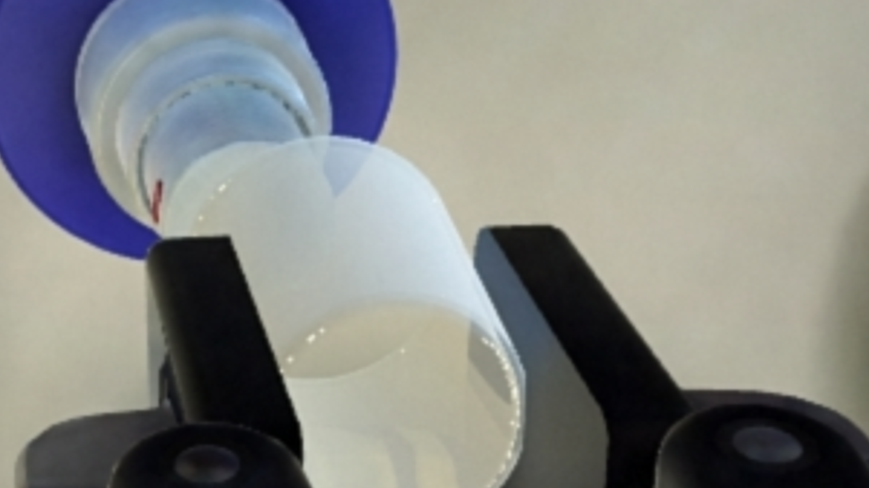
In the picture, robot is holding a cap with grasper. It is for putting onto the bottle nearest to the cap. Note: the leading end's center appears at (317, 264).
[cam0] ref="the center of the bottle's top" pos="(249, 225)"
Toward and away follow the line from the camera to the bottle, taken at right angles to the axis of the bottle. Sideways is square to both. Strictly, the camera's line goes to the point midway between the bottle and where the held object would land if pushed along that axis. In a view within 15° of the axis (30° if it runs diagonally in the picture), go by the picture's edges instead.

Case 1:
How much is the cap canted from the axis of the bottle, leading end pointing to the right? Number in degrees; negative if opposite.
0
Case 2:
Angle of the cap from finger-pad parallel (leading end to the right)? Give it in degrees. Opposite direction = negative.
0
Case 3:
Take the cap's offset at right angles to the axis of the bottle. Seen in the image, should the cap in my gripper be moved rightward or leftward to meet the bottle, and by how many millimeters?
Leftward, 4.5 mm
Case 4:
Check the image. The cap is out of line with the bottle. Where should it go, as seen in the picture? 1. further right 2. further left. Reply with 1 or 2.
2
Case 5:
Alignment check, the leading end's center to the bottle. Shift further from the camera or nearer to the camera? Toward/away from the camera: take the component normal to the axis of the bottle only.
further
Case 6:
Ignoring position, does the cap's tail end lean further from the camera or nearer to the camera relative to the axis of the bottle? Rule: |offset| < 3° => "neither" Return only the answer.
neither
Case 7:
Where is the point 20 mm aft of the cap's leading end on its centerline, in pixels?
(361, 361)
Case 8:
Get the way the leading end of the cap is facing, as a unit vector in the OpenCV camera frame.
[-0.02, -0.39, 0.92]
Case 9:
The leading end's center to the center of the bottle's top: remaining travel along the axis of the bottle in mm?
16.1 mm
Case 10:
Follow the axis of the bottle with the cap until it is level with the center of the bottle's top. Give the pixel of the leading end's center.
(290, 201)
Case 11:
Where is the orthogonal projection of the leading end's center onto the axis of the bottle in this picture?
(274, 289)
